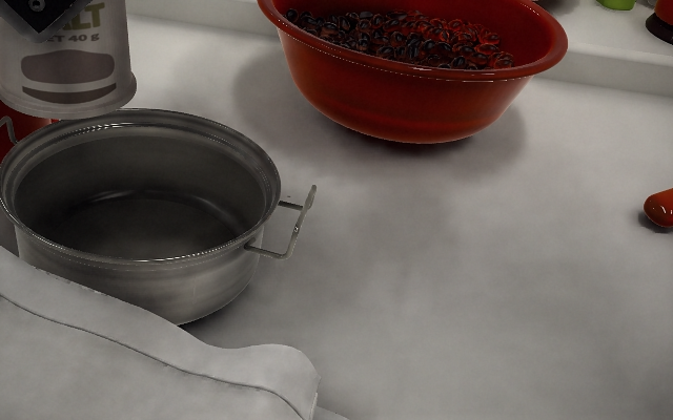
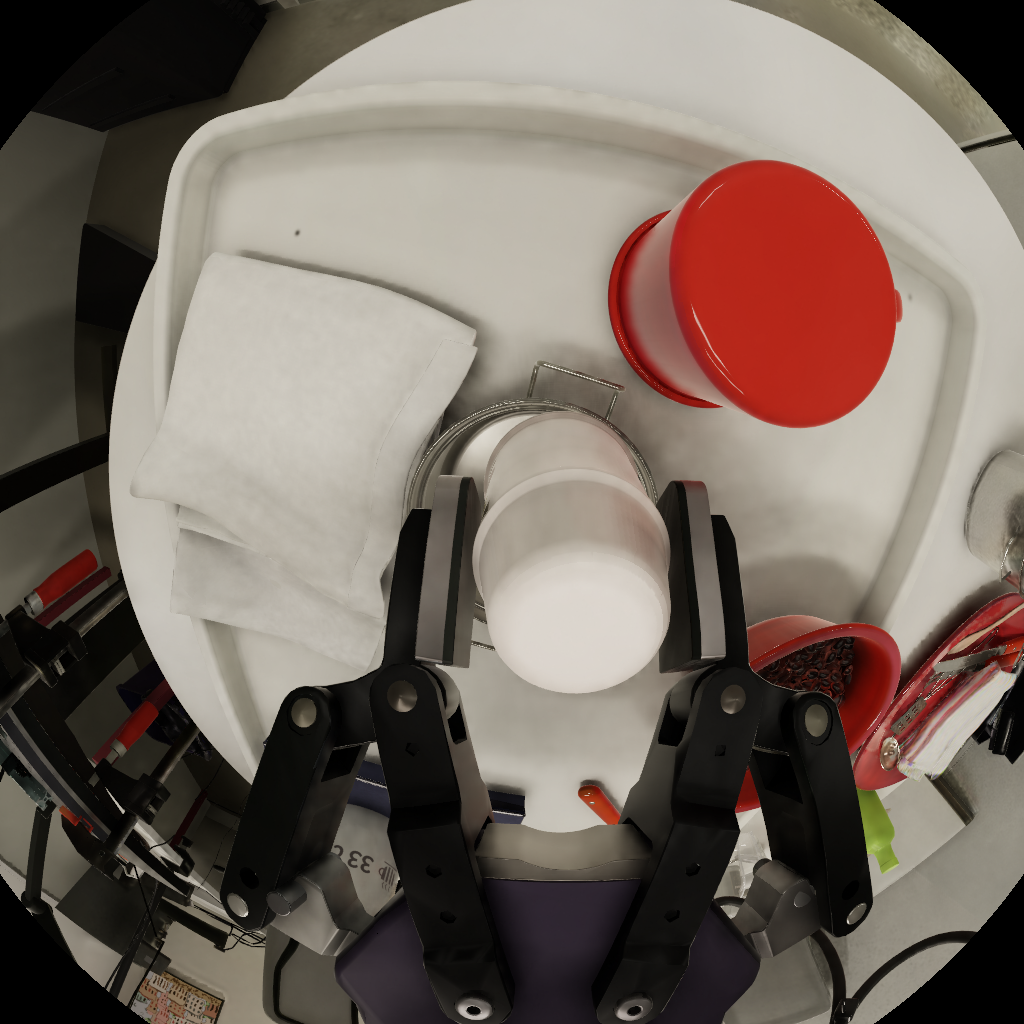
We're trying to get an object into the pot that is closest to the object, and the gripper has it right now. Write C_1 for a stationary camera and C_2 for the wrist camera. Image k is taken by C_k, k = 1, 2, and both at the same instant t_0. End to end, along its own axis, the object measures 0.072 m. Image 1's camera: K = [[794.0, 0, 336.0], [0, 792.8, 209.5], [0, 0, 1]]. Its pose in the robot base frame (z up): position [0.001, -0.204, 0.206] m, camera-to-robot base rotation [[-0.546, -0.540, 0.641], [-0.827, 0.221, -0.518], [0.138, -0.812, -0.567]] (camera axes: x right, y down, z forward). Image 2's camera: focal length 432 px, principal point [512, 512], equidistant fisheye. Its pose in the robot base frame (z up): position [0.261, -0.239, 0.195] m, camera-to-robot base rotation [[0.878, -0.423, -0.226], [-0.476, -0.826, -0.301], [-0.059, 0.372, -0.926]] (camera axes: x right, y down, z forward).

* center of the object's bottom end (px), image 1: [68, 87]
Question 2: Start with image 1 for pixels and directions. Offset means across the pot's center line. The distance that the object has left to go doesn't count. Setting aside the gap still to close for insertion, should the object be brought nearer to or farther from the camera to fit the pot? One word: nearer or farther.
nearer
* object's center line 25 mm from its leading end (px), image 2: [566, 519]
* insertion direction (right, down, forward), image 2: [0.06, -0.37, 0.93]
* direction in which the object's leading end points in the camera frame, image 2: [0.06, -0.36, 0.93]
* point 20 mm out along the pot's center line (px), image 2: [531, 553]
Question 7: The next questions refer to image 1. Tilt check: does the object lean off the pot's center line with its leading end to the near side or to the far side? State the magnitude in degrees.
0°
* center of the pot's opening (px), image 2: [532, 529]
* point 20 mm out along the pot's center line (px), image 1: [144, 126]
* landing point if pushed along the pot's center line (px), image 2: [557, 462]
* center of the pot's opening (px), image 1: [144, 174]
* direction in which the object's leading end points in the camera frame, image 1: [-0.13, 0.81, 0.57]
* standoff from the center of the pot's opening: 28.0 mm
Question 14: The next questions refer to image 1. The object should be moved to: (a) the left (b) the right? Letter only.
b
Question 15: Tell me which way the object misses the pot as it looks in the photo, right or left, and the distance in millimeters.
Left, 24.8 millimeters
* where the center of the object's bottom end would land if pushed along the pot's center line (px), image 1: [72, 156]
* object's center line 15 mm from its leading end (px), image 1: [65, 46]
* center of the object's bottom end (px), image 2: [561, 487]
